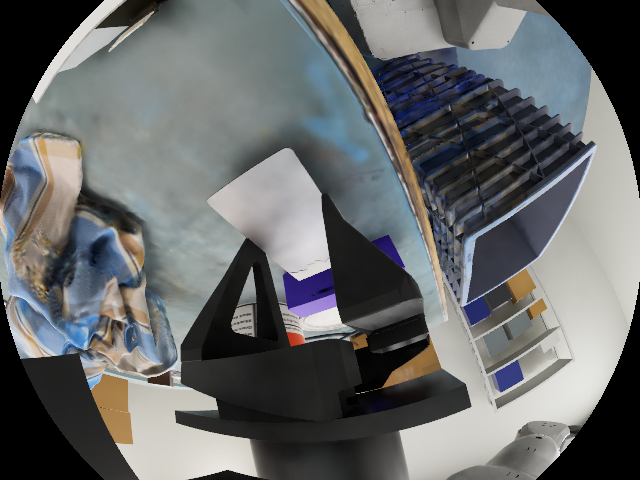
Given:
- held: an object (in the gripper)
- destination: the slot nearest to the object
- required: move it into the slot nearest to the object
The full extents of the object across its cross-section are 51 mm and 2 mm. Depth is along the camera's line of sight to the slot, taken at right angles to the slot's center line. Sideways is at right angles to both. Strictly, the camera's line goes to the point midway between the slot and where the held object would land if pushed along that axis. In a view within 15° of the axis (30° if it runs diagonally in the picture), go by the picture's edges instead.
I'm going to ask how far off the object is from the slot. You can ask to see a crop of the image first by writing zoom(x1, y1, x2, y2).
zoom(230, 130, 420, 320)
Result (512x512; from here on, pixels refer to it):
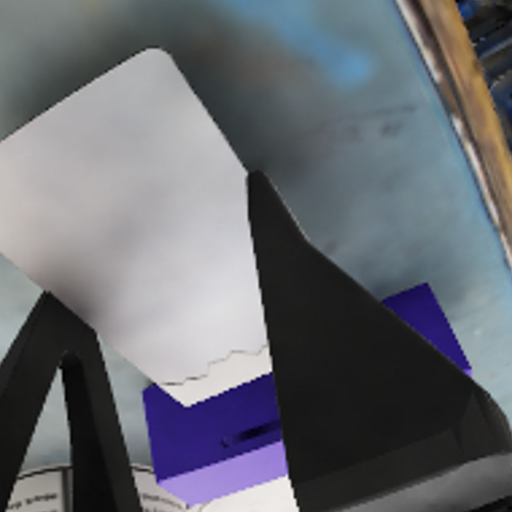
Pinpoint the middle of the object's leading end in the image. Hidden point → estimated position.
(264, 371)
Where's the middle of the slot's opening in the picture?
(295, 418)
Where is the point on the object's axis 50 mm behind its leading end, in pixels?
(165, 265)
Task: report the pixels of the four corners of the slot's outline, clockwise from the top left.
(218, 439), (370, 384), (374, 393), (221, 449)
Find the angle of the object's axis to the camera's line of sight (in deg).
38 deg
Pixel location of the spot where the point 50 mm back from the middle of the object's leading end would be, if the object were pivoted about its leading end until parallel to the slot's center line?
(196, 262)
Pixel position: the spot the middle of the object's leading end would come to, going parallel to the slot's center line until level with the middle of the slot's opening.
(294, 419)
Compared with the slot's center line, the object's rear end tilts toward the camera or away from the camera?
Away
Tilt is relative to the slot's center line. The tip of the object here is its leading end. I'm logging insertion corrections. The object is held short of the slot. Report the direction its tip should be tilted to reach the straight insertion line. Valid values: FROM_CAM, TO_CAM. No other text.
FROM_CAM
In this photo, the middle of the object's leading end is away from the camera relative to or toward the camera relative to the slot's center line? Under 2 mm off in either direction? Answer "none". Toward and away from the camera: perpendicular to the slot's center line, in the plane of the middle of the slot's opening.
none
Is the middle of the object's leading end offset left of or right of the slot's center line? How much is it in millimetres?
Left, 1 mm
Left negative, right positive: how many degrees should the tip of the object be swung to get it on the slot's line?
-7°
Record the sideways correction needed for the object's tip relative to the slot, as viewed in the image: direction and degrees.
Left, 7°
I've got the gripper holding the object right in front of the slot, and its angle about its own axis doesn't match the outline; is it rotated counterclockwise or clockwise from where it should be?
It's rotated 2° clockwise from where it should be.
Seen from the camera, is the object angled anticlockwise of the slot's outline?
No
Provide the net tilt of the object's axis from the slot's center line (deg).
8 deg
